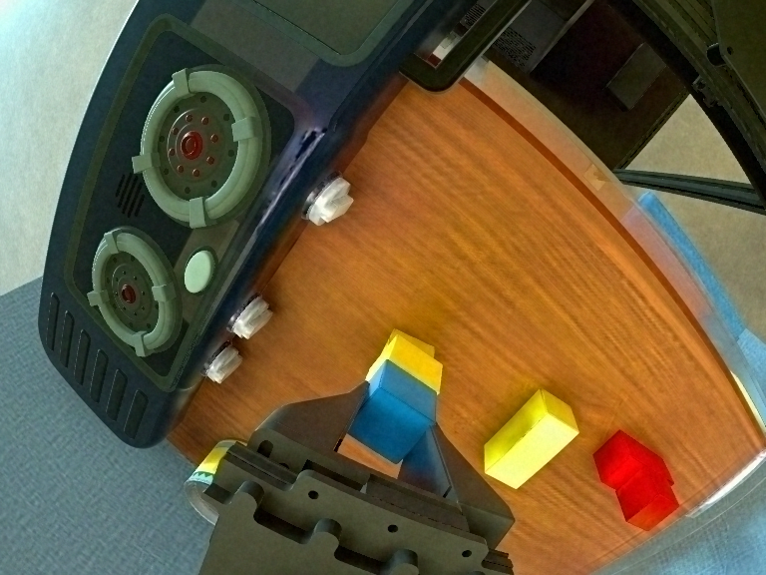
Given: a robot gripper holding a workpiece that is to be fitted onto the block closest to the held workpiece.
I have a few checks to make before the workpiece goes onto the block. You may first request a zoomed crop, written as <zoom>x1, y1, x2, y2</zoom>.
<zoom>320, 320, 490, 490</zoom>
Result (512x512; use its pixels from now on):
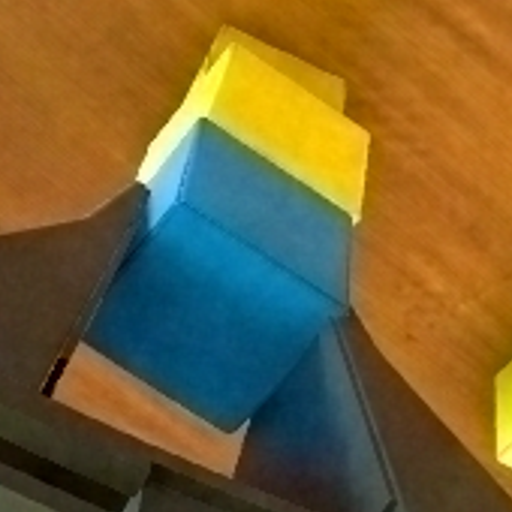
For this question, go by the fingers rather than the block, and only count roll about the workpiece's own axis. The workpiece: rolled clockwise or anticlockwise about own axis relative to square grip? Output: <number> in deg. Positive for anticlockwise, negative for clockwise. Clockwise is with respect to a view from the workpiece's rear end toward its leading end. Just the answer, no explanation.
-9.8
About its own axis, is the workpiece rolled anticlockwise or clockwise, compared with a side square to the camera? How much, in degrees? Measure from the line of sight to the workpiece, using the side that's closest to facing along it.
Clockwise, 23.8°
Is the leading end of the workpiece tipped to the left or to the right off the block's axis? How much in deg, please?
Left, 2.0°
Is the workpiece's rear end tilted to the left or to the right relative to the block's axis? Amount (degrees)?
Right, 2.0°
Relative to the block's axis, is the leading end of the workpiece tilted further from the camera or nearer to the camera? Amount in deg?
Further, 6.1°
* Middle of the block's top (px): (233, 226)
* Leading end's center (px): (227, 226)
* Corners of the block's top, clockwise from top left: (203, 113), (363, 218), (259, 328), (109, 231)
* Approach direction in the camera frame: [0.20, -0.31, 0.93]
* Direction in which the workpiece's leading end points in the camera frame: [0.14, -0.22, 0.97]
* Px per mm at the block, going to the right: 6.1
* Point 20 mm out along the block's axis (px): (210, 299)
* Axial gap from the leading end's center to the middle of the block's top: 2.9 mm
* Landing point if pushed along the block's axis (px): (230, 216)
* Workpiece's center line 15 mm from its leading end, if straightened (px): (209, 281)
